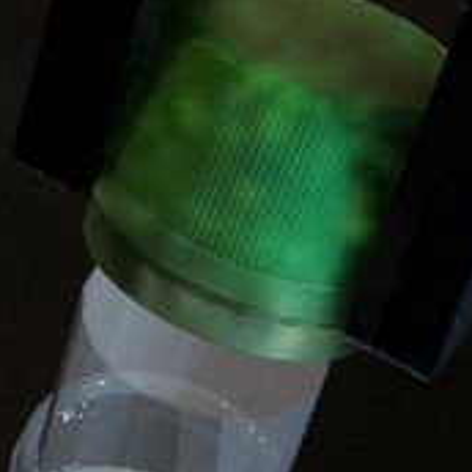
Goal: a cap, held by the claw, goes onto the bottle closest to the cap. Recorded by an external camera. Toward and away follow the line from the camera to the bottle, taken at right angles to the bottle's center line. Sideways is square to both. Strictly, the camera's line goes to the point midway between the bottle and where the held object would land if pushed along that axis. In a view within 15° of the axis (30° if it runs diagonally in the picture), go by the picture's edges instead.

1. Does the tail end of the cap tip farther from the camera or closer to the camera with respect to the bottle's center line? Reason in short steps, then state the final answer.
If it were straight, the cap would be seen about 48° from end-on
It's seen about 63° from end-on
Its tail end leans 63 - 48 = 15° farther from the camera, so its bottom points closer to the camera
Final answer: farther

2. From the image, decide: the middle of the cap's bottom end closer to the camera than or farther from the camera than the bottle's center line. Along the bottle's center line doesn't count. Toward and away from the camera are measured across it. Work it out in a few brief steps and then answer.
Bottom at (227, 274), bottle at (205, 324)
Gap along the axis ≈ 5.0 mm
Pushed straight on, it lands at (213, 316)
Its miss has a component of 10.0 px farther from the camera
Scale that way ≈ 8.24 px/mm
Offset = 10.0 / 8.24 = 1.2 mm
Final answer: farther

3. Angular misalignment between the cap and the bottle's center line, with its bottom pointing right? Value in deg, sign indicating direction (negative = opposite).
-4

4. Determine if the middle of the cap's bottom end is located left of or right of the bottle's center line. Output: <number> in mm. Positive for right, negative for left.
0.5

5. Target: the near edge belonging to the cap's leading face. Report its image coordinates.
(208, 344)

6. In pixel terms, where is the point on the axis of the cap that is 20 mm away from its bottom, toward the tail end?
(313, 64)

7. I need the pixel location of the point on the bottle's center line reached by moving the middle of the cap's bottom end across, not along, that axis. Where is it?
(219, 281)

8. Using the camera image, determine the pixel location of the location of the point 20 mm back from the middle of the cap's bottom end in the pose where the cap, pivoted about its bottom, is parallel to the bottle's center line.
(287, 92)

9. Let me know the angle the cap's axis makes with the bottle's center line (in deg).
16°
